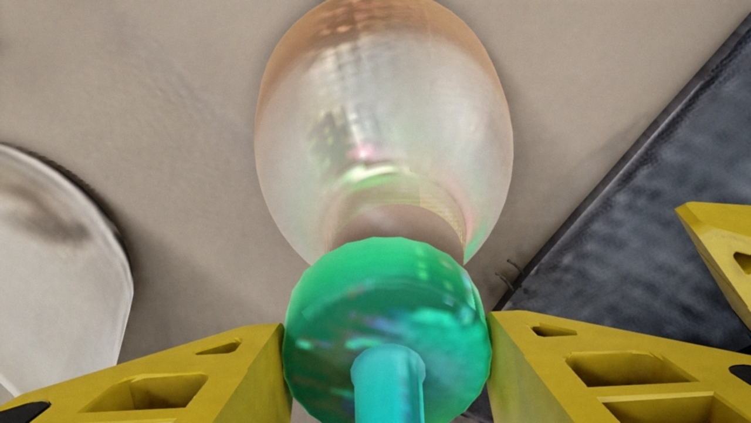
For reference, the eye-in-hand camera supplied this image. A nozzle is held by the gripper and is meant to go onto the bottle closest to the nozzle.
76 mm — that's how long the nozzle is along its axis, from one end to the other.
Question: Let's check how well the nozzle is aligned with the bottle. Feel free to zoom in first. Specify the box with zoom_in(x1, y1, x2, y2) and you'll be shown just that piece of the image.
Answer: zoom_in(190, 53, 560, 423)
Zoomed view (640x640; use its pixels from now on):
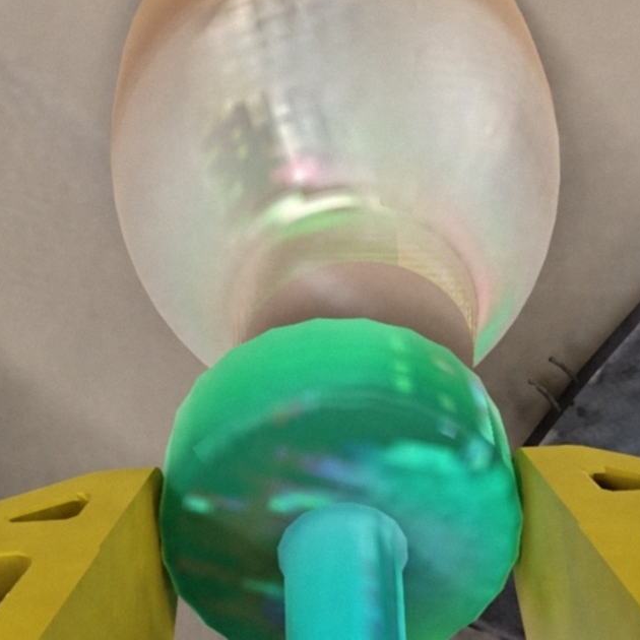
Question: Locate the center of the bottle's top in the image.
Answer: (358, 363)
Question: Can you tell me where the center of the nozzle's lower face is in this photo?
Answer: (336, 460)
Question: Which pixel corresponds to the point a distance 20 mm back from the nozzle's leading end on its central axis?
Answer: (346, 614)
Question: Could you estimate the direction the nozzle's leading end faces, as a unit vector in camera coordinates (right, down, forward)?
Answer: [-0.03, -0.46, 0.89]
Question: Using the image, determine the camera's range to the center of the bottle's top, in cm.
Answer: 11.5 cm
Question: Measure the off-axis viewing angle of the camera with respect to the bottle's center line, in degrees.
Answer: 33°
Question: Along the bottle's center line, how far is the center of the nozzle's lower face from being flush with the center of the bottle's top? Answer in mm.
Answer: 12 mm
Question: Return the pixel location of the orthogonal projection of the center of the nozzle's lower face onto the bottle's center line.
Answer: (366, 434)
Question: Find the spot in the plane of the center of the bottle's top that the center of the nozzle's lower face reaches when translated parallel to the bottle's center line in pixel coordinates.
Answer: (330, 387)
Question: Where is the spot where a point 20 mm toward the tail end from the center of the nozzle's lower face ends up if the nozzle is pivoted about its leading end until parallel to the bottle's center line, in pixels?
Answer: (348, 616)
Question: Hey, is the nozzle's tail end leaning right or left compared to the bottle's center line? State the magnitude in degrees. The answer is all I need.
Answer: 0°
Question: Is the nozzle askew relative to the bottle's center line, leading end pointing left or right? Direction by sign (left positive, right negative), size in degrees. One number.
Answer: 0
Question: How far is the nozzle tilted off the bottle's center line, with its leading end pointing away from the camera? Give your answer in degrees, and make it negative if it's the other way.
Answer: 1
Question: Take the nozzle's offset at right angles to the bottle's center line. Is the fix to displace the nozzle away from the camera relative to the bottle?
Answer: No
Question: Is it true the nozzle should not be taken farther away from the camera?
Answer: Yes
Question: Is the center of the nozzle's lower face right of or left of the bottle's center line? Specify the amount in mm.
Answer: Left, 3 mm
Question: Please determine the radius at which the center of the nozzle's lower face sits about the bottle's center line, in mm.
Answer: 4 mm
